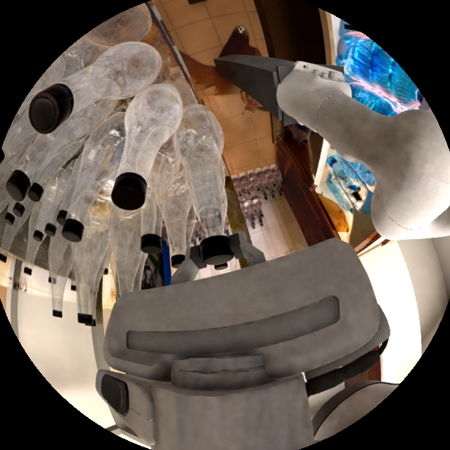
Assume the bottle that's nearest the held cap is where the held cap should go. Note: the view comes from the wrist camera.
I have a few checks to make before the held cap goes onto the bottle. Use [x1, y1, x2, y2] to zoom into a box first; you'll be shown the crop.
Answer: [150, 190, 260, 300]
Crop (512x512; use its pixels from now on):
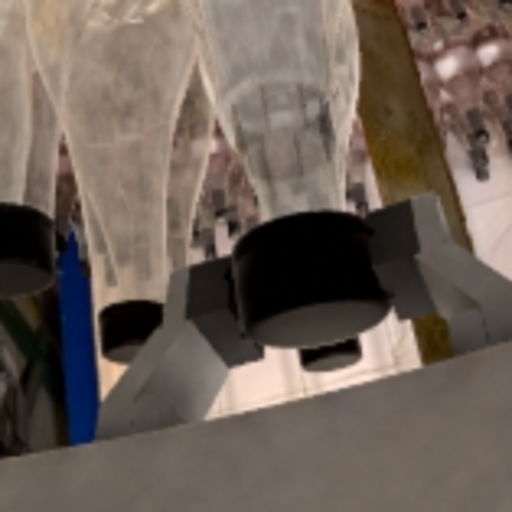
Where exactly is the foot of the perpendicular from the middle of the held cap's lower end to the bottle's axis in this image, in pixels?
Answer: [307, 267]
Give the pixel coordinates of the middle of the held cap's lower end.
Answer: [303, 244]
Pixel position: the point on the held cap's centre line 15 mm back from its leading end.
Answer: [316, 313]
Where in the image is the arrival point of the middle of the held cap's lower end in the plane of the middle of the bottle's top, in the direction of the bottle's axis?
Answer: [282, 129]
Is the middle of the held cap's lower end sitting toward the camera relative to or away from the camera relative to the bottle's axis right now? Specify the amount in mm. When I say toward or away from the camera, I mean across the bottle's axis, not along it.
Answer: Toward, 11.9 mm
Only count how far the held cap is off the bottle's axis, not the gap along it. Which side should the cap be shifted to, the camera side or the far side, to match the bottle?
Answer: The far side, 11.9 mm.
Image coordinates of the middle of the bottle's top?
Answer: [287, 157]
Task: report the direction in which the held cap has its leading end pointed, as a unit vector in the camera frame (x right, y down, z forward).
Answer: [-0.19, -0.85, 0.50]
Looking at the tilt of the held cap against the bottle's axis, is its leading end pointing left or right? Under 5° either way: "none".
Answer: none
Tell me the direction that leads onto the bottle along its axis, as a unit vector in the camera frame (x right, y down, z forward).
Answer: [-0.19, -0.85, 0.49]
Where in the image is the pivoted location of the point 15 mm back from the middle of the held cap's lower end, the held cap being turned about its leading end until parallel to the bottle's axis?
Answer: [316, 313]
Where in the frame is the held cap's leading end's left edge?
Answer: [231, 257]
